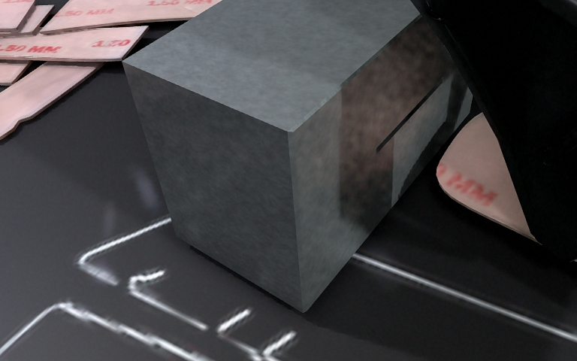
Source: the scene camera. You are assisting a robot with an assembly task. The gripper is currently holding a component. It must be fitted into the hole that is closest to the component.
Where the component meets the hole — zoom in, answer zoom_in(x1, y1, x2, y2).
zoom_in(320, 50, 560, 290)
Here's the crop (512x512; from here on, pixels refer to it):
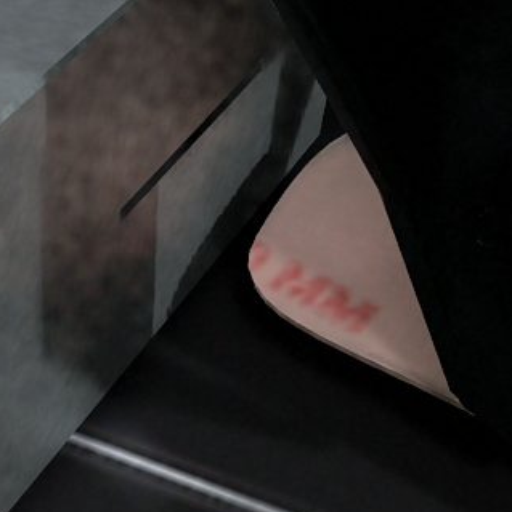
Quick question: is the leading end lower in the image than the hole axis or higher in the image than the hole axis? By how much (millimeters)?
Lower, 4.8 mm
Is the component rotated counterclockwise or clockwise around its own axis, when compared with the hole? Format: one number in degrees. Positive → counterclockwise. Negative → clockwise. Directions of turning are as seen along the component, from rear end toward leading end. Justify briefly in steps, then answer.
Across its leading end, its midline runs from [240, 259] to [318, 145]
Matched to the hole, that would run from [240, 246] to [317, 159]
So it's rolled about 14° counterclockwise
Answer: 14
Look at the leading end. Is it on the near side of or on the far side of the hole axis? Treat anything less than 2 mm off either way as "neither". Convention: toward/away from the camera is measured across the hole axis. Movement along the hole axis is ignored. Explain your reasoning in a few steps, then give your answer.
Leading end at [280, 201], hole at [195, 135]
Gap along the axis ≈ 8.9 mm
Pushed straight in, it lands at [228, 181]
Its miss has a component of 47.2 px to the far side
Scale that way ≈ 2.09 px/mm
Offset = 47.2 / 2.09 = 22.6 mm
Answer: Far side
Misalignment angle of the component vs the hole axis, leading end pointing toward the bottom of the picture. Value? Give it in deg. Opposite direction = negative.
1
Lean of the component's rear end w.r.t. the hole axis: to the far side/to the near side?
Near side
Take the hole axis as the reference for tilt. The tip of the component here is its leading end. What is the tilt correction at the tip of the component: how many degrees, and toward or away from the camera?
4° toward the camera
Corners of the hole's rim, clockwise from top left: [263, 57], [261, 70], [118, 224], [119, 210]
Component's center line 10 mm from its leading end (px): [341, 222]
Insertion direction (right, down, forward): [-0.80, -0.38, 0.47]
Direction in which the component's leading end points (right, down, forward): [-0.77, -0.36, 0.53]
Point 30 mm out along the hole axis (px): [401, 208]
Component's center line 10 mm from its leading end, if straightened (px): [341, 223]
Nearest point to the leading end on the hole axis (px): [253, 156]
